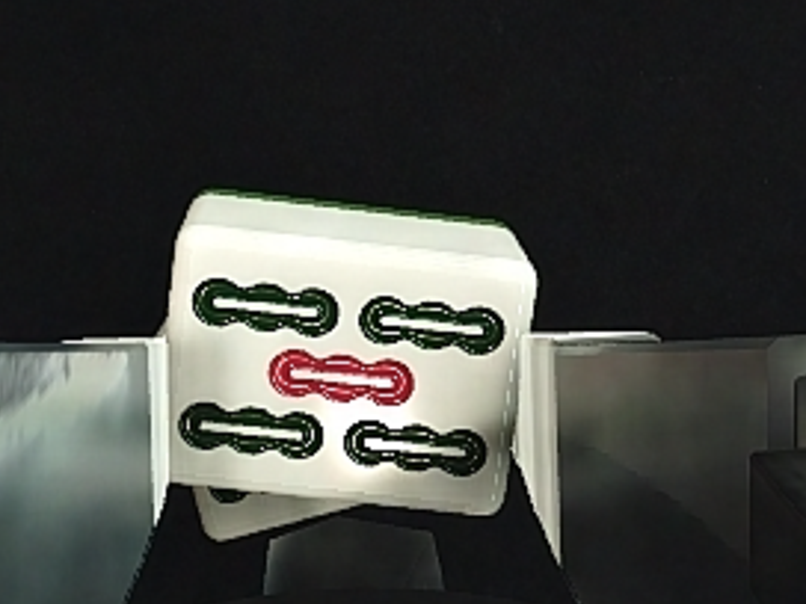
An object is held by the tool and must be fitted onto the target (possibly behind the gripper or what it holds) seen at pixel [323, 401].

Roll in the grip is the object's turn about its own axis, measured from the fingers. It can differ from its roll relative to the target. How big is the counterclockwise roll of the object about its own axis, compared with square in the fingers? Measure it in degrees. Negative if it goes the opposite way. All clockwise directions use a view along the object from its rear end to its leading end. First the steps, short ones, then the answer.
Across its leading end, its midline runs from (181, 300) to (497, 335)
Square in the fingers, that would run from (181, 320) to (499, 315)
So it's rolled about 7° clockwise
=> -7
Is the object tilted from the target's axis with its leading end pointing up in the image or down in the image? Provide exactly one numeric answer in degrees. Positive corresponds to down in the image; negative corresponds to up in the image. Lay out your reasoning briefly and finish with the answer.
Leading end at (340, 318)
20 mm back along its center line: (343, 372)
If it were straight, that would be at (341, 352)
The difference has a component of 20.2 px down in the image
At about 8.13 px/mm, that's 20.2 / 8.13 = 2.5 mm
Its rear end leans asin(2.5 / 20) = 7° that way, so its leading end points up in the image
=> -7
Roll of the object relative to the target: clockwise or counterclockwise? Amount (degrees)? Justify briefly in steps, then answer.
Across its leading end, its midline runs from (181, 300) to (497, 335)
Matched to the target, that would run from (186, 354) to (495, 281)
So it's rolled about 20° clockwise
=> 20° clockwise
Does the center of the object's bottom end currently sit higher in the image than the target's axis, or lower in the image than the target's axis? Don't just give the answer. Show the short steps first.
Leading end at (340, 318), target at (323, 401)
Gap along the axis ≈ 9.3 mm
Pushed straight on, it lands at (340, 304)
Its miss has a component of 97.2 px up in the image
Scale that way ≈ 6.79 px/mm
Offset = 97.2 / 6.79 = 14.3 mm
=> higher
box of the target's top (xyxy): [152, 259, 493, 544]
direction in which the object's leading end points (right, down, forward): [-0.02, -0.15, 0.99]
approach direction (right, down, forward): [-0.01, -0.03, 1.00]
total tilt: 7°
